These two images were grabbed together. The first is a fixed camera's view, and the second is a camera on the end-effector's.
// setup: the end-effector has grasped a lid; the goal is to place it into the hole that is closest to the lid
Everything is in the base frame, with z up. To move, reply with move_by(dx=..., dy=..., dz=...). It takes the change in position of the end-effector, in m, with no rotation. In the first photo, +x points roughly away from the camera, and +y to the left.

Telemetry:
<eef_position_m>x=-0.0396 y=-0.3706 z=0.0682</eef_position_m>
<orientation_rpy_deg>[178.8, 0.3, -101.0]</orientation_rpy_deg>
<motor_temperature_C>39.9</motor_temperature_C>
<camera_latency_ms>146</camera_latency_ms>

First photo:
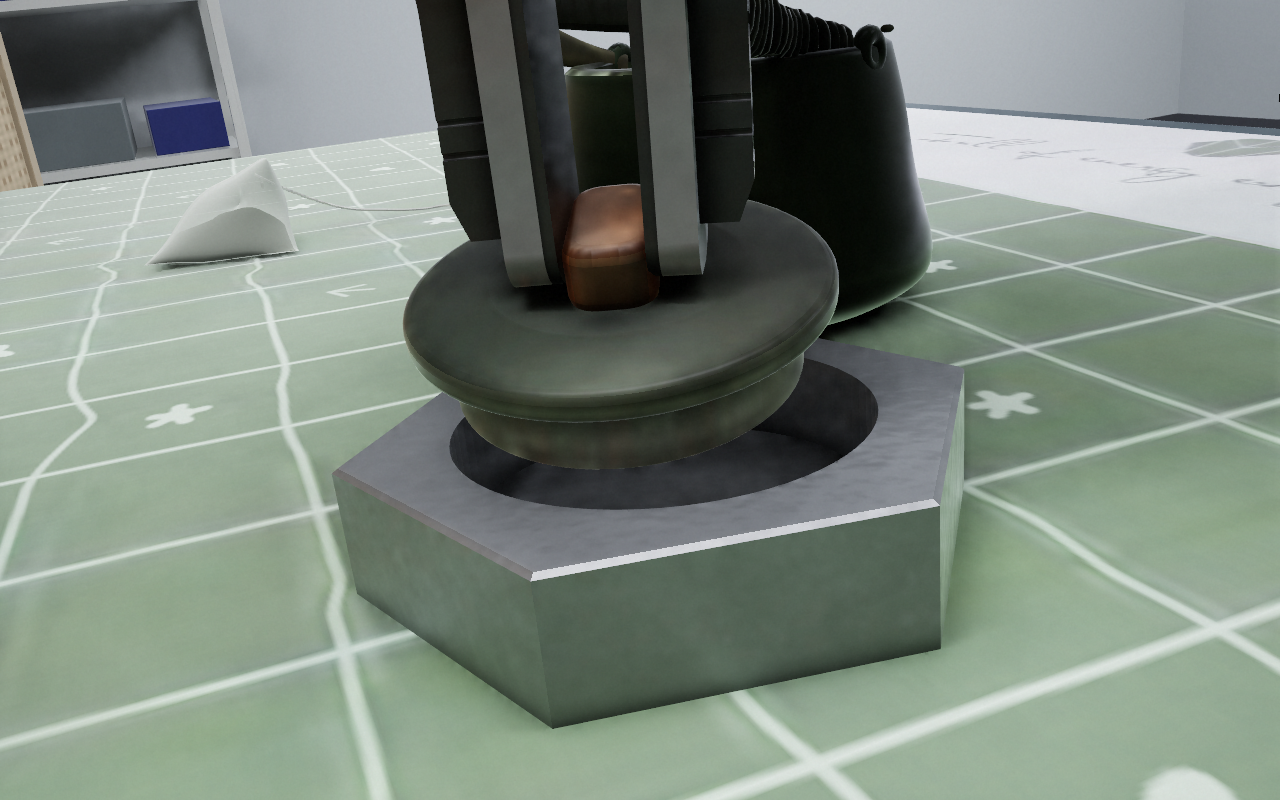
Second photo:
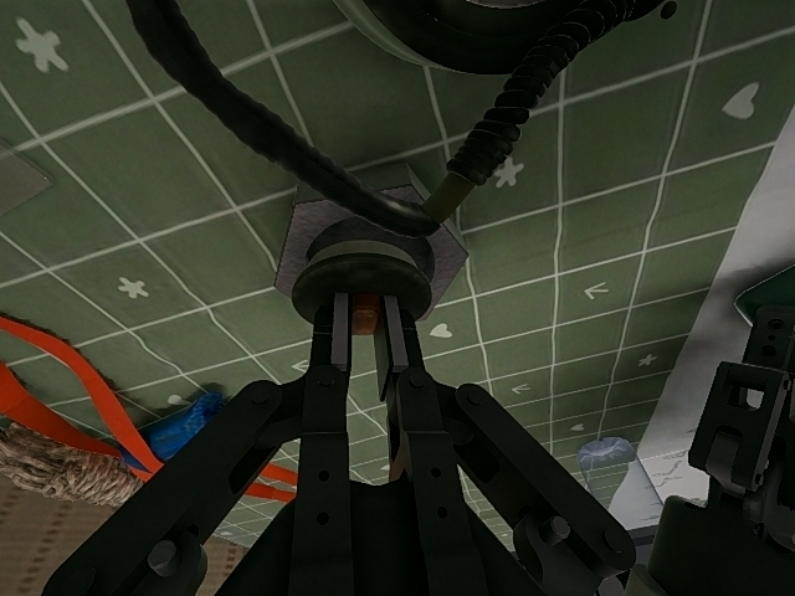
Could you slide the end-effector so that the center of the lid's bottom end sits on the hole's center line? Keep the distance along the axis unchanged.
move_by(dx=-0.0031, dy=-0.0036, dz=0.0000)
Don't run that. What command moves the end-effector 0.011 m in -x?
move_by(dx=-0.0110, dy=0.0000, dz=0.0000)
